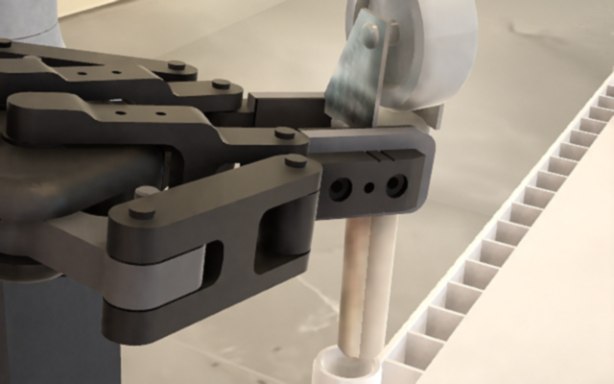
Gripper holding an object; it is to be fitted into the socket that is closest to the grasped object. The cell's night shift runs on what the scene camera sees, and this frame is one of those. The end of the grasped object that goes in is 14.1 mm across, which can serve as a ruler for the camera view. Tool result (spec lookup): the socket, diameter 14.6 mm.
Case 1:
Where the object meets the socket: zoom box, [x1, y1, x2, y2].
[290, 154, 520, 384]
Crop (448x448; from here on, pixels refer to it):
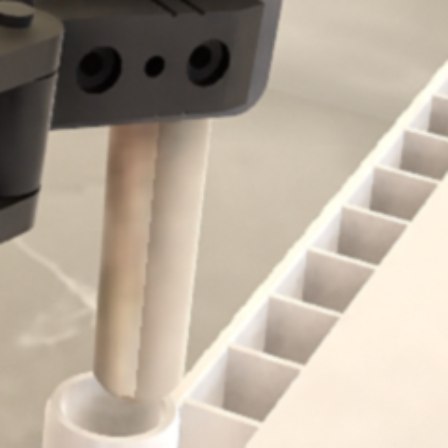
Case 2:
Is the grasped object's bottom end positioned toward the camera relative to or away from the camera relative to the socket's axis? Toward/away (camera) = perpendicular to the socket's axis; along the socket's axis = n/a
Away
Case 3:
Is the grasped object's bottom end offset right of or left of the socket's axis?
Right
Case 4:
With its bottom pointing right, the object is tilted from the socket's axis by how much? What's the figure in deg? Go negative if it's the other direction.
-0.1
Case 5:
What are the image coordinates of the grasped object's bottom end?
[134, 385]
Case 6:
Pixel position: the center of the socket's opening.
[113, 405]
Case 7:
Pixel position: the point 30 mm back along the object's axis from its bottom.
[151, 209]
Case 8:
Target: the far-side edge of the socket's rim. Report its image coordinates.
[116, 377]
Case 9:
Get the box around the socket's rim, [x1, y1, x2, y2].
[62, 376, 163, 435]
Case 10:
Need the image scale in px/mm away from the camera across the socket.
3.8
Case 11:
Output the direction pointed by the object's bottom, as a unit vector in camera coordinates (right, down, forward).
[-0.06, 0.90, 0.42]
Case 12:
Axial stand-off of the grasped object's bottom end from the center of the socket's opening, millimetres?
3.1 mm
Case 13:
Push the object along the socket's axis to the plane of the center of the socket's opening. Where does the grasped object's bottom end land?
[133, 402]
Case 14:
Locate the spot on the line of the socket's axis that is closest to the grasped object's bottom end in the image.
[114, 388]
